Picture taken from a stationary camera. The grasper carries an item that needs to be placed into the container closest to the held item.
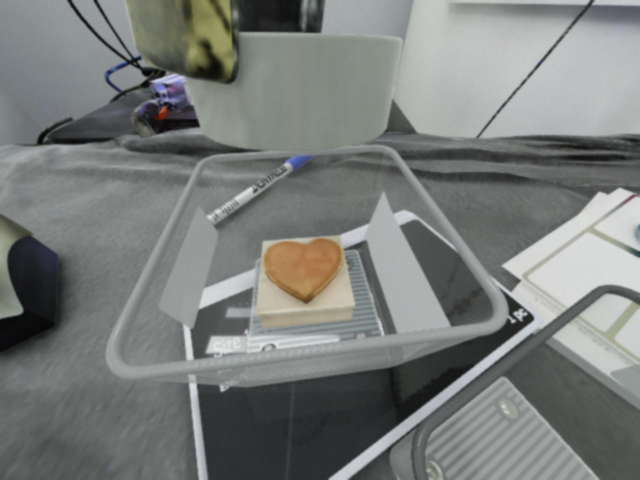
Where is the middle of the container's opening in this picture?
[306, 209]

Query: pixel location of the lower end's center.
[296, 121]

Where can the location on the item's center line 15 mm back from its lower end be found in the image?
[293, 58]

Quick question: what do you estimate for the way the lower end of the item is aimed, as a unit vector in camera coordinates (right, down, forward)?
[-0.01, 0.76, 0.65]

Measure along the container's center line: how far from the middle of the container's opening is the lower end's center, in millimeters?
27.7 mm

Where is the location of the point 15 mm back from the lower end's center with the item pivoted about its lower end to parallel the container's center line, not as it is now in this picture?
[291, 58]

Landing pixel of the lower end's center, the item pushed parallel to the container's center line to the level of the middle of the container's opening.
[302, 195]

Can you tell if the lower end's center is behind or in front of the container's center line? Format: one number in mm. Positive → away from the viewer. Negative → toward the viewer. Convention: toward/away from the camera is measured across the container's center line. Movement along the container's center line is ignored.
9.0

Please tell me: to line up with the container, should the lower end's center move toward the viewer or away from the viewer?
Toward

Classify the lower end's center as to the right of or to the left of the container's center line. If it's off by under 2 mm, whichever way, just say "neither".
neither

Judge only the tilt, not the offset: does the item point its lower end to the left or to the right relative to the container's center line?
Left

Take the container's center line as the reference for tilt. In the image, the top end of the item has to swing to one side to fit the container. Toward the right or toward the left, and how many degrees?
Toward the left, 2°

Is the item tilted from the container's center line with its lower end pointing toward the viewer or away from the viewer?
Toward

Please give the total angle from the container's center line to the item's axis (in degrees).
7°
